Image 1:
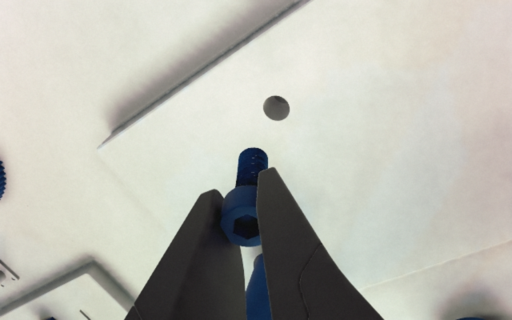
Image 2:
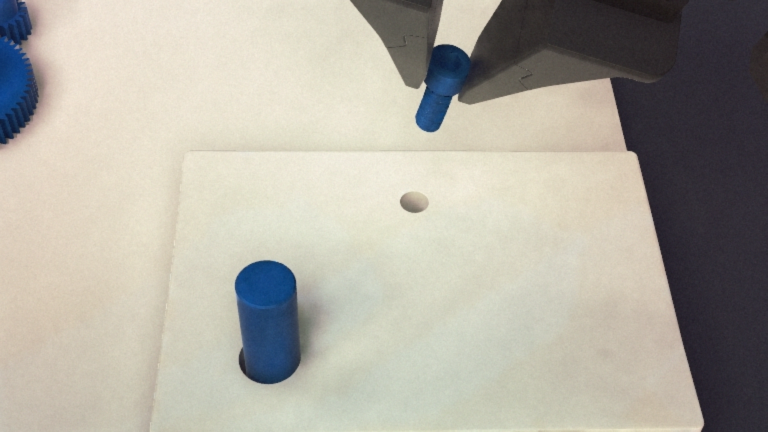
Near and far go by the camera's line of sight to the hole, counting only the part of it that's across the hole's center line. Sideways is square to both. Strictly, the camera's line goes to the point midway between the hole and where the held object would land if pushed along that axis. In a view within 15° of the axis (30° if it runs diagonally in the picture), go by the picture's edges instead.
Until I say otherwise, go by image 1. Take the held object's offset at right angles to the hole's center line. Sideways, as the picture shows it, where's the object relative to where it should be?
Too far right
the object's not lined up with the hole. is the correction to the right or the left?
to the left
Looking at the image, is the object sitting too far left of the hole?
No
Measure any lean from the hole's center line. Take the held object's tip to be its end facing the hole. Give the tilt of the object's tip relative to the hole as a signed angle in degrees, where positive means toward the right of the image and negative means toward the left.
-11°
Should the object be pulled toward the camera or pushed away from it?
pushed
